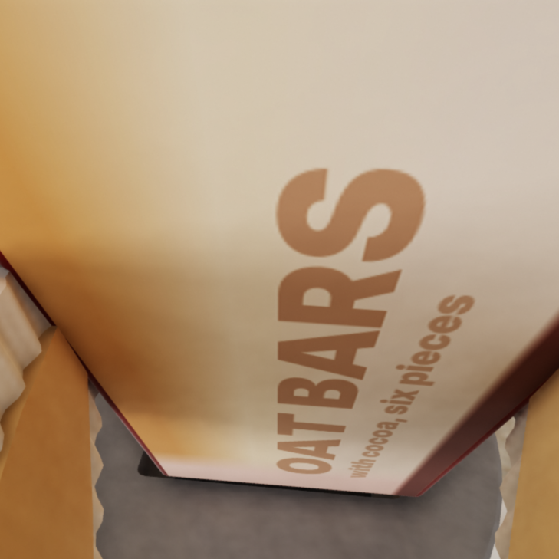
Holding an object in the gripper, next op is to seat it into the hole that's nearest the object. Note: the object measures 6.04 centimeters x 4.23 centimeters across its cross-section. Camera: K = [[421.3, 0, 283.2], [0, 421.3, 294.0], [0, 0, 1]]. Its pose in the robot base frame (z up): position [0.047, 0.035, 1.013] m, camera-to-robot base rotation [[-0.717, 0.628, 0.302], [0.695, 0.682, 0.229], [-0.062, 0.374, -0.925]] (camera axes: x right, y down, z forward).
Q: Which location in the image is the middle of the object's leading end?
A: (295, 401)
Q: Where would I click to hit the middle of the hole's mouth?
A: (276, 405)
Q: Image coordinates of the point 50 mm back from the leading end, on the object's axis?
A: (306, 278)
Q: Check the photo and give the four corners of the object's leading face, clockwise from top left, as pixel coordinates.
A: (197, 325), (404, 340), (422, 499), (161, 477)
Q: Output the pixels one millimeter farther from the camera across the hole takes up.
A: 3.1
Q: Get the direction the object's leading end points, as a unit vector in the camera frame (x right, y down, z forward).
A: [-0.01, 0.61, 0.79]
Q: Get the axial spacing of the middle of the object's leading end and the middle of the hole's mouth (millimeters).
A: 6.1 mm
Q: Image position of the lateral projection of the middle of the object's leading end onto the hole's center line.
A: (276, 392)
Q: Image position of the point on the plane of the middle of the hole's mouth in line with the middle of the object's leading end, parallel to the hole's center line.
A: (294, 414)
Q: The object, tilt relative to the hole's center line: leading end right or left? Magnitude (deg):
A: right, 0.3°
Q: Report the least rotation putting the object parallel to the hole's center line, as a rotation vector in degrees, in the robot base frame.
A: [8, -8, 0]
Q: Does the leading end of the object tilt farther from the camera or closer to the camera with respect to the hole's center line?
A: farther
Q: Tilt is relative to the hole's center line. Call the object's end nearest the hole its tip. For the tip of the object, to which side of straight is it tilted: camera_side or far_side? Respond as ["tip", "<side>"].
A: ["tip", "far_side"]
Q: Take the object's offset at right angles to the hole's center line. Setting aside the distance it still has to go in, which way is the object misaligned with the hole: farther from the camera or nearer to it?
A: Nearer
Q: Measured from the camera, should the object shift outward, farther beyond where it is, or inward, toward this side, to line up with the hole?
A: Outward
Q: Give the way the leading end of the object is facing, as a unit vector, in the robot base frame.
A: [0.63, 0.59, -0.50]
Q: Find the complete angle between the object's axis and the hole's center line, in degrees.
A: 11.1°
